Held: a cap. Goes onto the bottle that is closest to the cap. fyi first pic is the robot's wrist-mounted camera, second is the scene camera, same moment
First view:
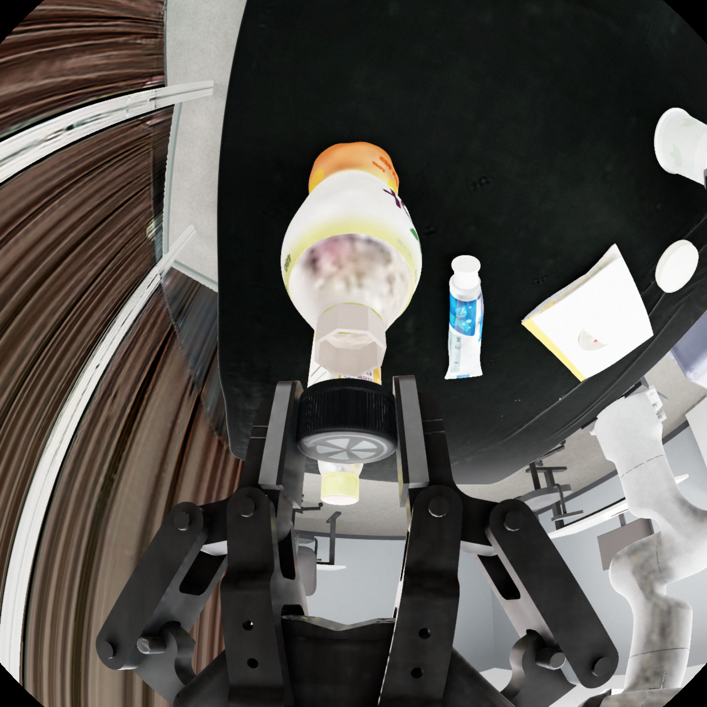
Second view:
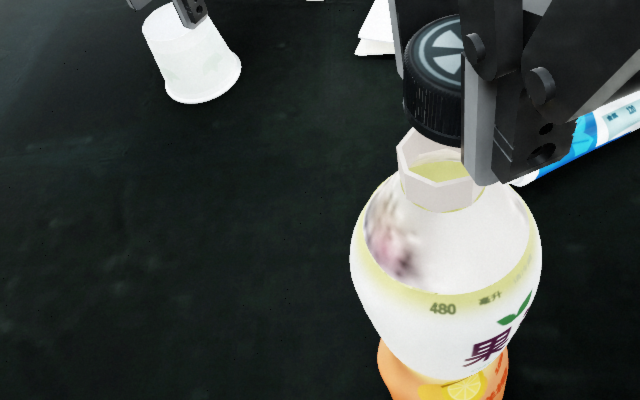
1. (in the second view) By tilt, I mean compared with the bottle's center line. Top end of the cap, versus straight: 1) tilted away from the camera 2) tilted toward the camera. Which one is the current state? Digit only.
1

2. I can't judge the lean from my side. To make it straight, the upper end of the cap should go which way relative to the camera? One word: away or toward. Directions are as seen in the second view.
toward

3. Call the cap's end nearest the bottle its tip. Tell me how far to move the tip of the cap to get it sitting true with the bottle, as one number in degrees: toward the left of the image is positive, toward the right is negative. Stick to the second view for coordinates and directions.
-4°

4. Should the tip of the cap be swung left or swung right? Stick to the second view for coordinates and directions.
It should be swung right.

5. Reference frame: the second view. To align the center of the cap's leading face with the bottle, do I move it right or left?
left
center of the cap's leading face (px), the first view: (347, 403)
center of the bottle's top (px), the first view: (349, 354)
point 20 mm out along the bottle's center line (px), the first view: (348, 403)
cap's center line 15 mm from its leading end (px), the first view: (346, 446)
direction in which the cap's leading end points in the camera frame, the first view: [0.01, -0.80, 0.61]
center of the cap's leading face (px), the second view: (465, 102)
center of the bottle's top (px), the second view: (442, 149)
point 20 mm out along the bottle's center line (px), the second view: (442, 97)
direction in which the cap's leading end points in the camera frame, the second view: [0.12, 0.59, 0.80]
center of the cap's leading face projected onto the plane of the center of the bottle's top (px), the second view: (463, 144)
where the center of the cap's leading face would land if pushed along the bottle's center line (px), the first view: (348, 365)
